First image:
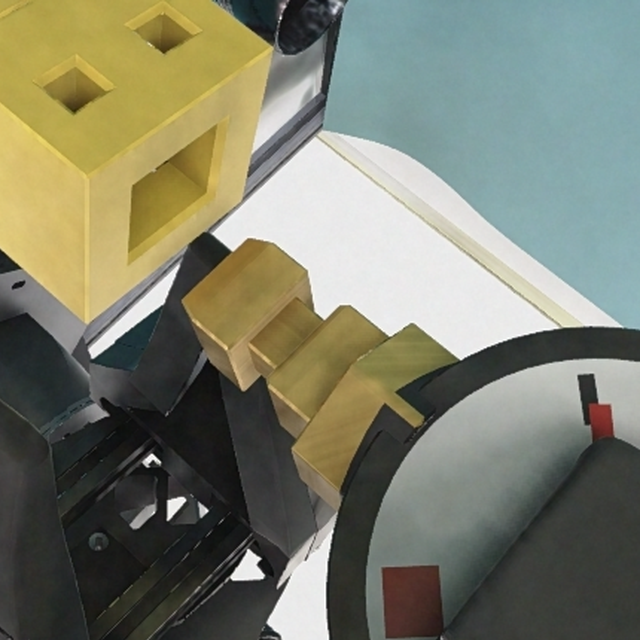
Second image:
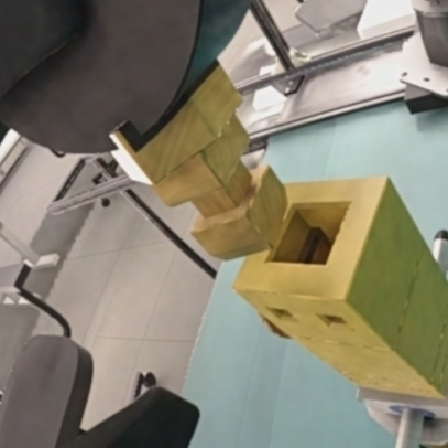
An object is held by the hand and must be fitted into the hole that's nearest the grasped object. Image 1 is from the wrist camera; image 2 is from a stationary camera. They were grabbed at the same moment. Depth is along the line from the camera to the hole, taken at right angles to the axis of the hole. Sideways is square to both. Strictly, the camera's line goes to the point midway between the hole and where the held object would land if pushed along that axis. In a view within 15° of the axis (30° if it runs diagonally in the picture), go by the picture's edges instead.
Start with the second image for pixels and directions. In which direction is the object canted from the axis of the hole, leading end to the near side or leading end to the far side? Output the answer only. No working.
near side

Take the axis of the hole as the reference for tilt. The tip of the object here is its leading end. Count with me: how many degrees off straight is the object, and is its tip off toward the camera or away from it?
7 degrees, toward the camera.

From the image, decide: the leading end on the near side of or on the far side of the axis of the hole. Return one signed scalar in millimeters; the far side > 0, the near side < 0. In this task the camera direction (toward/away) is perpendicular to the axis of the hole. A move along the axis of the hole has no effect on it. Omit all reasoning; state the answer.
-2

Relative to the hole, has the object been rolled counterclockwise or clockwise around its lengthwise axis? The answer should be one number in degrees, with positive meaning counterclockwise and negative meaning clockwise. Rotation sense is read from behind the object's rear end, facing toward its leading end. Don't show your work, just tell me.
15

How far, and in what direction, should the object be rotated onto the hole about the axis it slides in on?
15 degrees clockwise
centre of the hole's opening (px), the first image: [177, 191]
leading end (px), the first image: [221, 288]
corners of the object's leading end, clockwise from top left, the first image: [175, 300], [250, 230], [263, 277], [195, 342]
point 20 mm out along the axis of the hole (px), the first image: [318, 308]
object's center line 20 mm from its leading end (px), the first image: [356, 402]
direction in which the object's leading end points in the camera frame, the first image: [-0.73, -0.60, 0.33]
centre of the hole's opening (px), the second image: [307, 232]
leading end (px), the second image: [257, 233]
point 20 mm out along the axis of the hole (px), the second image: [245, 156]
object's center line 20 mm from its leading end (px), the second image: [184, 138]
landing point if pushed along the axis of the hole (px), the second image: [286, 263]
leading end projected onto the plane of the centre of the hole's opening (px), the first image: [162, 238]
